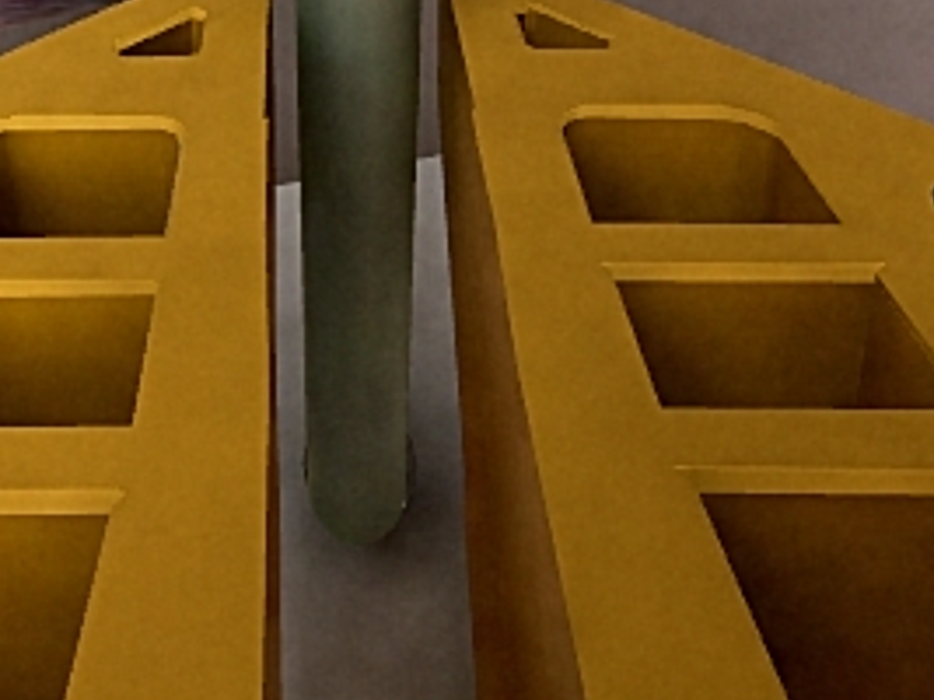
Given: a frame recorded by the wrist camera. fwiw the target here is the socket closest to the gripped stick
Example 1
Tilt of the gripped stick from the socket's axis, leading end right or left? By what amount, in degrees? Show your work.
Leading end at x=356, y=484
50 mm back along its center line: x=358, y=63
If it were straight, that would be at x=346, y=1
The difference has a component of 10.0 px right
At about 14.96 px/mm, that's 10.0 / 14.96 = 0.7 mm
Its tail end leans asin(0.7 / 50) = 1° that way, so its leading end points left
Answer: left, 1 degree
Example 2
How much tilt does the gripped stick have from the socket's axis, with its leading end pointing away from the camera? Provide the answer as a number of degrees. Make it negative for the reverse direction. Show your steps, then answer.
If it were straight, the gripped stick would be seen about 30° from end-on
It's seen about 25° from end-on
Its tail end leans 30 - 25 = 5° toward the camera, so its leading end points away from the camera
Answer: 5
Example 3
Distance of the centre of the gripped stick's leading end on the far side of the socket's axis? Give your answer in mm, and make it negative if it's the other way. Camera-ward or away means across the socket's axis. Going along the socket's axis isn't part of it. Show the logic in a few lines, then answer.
Leading end at x=356, y=484, socket at x=359, y=462
Gap along the axis ≈ 3.4 mm
Pushed straight in, it lands at x=356, y=512
Its miss has a component of 49.9 px toward the camera
Scale that way ≈ 13.58 px/mm
Offset = 49.9 / 13.58 = 3.7 mm
Answer: -3.7
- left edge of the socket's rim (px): x=302, y=460
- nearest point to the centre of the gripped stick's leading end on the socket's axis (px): x=359, y=435
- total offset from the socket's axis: 3.7 mm
